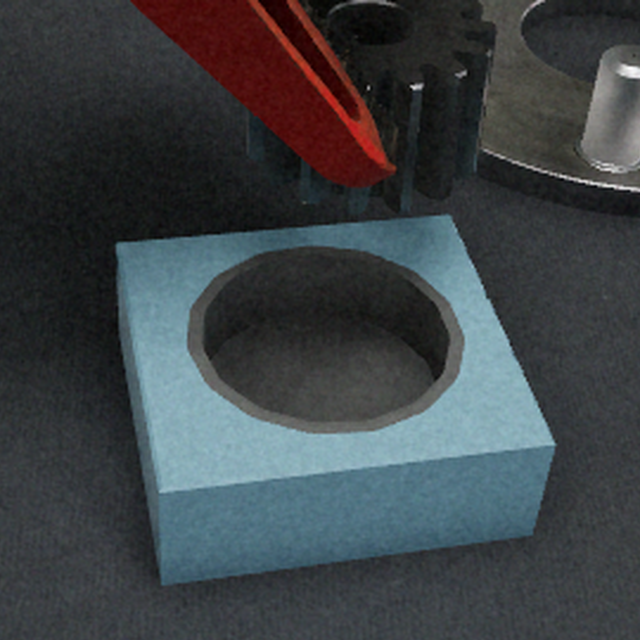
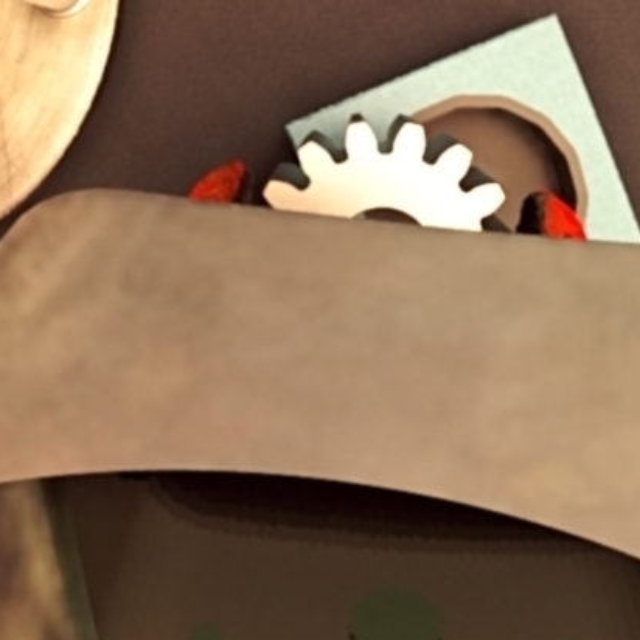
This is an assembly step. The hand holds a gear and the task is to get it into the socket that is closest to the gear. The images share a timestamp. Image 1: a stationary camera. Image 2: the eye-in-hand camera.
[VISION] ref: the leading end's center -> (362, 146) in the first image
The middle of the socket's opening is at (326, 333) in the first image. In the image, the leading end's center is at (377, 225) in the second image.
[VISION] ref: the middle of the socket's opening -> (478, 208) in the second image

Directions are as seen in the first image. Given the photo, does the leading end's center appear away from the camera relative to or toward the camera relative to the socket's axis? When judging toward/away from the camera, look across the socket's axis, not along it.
Away
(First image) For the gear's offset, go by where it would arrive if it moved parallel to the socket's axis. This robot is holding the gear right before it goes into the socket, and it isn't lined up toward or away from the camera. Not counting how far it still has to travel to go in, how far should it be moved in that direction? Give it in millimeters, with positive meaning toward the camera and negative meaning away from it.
+23 mm
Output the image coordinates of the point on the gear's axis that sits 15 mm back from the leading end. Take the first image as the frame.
(368, 73)
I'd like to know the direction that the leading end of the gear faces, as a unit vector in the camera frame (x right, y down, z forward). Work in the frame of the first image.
[-0.05, 0.74, 0.67]
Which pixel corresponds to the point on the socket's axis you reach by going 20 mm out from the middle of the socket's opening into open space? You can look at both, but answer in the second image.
(495, 223)
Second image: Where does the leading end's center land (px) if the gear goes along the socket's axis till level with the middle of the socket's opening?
(372, 206)
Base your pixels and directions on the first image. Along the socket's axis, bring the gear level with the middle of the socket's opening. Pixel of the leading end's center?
(351, 255)
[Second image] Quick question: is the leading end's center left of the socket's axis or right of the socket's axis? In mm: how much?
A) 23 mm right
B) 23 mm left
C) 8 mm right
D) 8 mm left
B
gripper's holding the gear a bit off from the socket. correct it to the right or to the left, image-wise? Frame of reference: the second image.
to the right
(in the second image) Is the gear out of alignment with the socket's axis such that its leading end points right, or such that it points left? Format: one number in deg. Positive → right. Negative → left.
0.6
